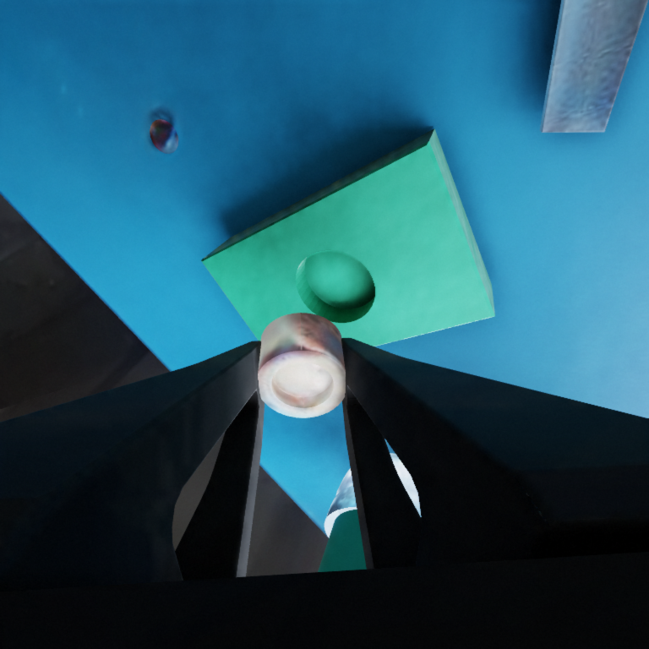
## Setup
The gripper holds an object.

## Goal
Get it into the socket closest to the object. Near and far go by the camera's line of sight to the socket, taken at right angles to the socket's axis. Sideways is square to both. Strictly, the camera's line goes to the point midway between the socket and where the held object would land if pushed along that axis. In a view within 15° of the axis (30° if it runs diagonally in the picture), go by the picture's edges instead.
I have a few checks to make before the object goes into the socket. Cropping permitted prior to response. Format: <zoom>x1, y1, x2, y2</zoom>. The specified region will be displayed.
<zoom>220, 210, 430, 420</zoom>
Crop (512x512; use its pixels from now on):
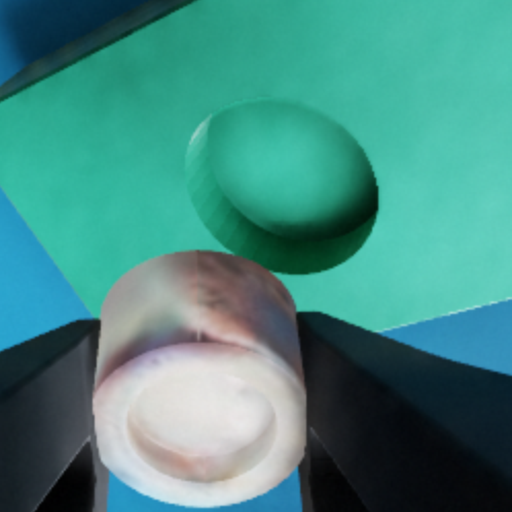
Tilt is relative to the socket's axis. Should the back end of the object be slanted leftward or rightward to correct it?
It should be slanted leftward.
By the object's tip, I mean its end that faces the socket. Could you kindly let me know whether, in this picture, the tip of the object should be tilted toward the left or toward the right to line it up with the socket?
The tip should be tilted toward the right.
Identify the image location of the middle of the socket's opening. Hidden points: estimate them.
(278, 191)
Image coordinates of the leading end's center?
(199, 328)
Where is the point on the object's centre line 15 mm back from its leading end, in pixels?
(200, 430)
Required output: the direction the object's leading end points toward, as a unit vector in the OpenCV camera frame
[-0.05, -0.61, 0.79]
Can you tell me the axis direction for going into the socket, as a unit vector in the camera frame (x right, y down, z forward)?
[0.30, -0.56, 0.77]
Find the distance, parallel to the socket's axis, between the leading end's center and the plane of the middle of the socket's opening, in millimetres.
30.4 mm
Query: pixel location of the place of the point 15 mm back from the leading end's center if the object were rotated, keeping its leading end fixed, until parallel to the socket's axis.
(146, 421)
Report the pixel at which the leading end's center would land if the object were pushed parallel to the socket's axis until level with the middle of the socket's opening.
(276, 192)
